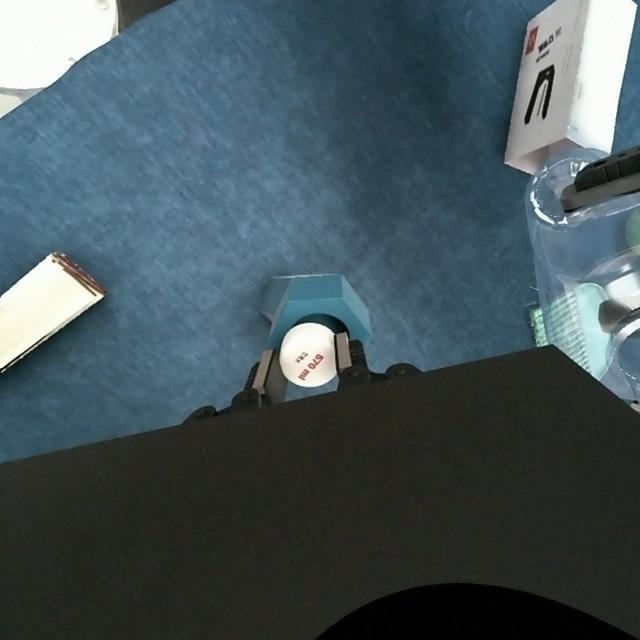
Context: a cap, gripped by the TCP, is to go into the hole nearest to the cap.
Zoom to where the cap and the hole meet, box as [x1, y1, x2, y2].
[240, 280, 380, 420]
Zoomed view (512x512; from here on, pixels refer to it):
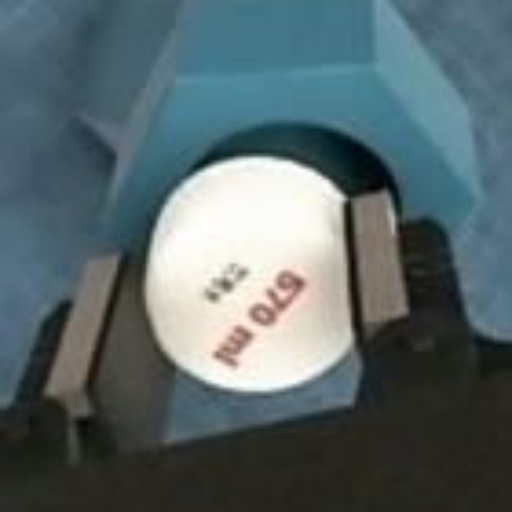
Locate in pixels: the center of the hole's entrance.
[290, 214]
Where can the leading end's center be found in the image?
[258, 247]
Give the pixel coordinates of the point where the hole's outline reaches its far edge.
[285, 299]
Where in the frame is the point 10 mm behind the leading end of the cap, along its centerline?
[256, 281]
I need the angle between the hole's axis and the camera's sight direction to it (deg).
37
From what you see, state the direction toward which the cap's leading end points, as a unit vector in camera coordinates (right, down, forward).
[0.01, -0.45, 0.89]
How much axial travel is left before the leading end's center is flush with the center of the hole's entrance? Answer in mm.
3.0 mm
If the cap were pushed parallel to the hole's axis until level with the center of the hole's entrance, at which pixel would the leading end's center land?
[259, 235]
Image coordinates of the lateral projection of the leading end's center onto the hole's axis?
[290, 226]
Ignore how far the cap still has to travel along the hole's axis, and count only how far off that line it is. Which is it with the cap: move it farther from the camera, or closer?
Move it closer to the camera, 4.5 mm.
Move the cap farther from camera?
No
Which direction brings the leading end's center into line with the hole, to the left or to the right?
Right
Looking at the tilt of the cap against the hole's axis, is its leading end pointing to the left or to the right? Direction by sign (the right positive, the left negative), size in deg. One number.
0
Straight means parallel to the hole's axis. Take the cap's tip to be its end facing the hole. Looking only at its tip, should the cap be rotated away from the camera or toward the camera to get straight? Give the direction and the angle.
Toward the camera, 8°
